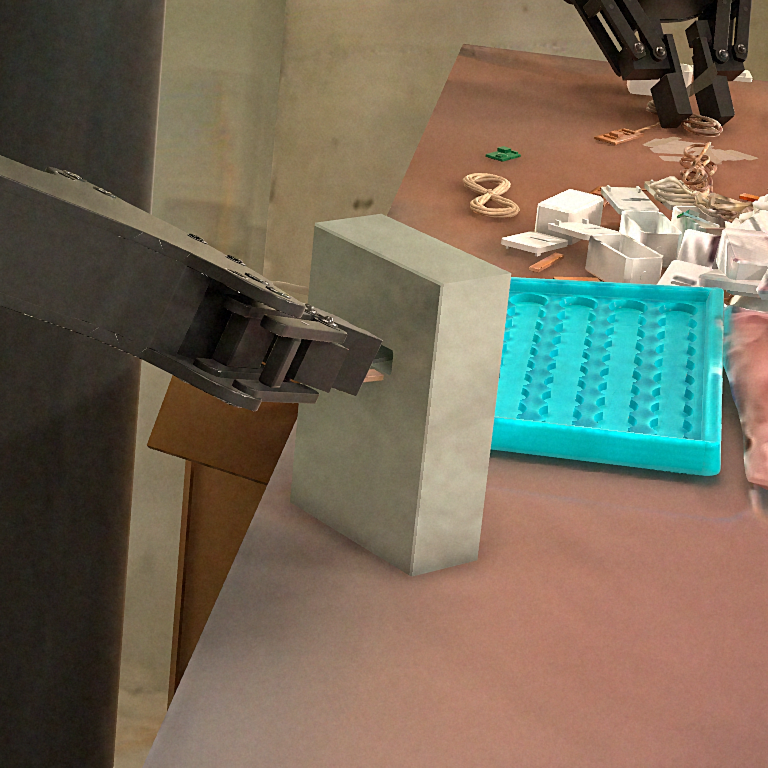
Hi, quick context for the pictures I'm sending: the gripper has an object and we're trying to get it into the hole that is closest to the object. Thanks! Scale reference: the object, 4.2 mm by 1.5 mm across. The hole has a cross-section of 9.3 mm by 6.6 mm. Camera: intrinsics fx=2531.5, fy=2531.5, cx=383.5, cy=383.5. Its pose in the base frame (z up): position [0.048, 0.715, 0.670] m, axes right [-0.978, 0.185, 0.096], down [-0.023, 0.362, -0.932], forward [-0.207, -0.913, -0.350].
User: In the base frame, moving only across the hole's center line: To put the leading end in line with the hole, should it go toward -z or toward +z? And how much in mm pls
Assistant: +z, 4 mm
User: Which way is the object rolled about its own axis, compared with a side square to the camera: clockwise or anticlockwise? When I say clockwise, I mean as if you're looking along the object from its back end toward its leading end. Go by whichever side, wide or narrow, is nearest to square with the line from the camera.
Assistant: clockwise
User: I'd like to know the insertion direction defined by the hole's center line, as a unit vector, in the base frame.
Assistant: [-0.89, -0.46, 0.00]
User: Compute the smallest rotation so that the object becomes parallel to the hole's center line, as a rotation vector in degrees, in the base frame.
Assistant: [-2, 3, 0]
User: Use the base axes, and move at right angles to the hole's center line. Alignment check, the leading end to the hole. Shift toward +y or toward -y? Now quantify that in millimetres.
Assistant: -y, 1 mm
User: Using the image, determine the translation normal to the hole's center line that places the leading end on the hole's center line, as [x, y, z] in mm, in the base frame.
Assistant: [0.7, -1.4, 3.8]
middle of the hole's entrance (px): [380, 357]
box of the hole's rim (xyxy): [367, 338, 393, 375]
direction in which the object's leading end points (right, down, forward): [0.77, -0.09, 0.63]
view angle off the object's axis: 51°
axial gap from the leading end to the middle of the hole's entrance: 1 mm
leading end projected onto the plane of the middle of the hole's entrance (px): [383, 373]
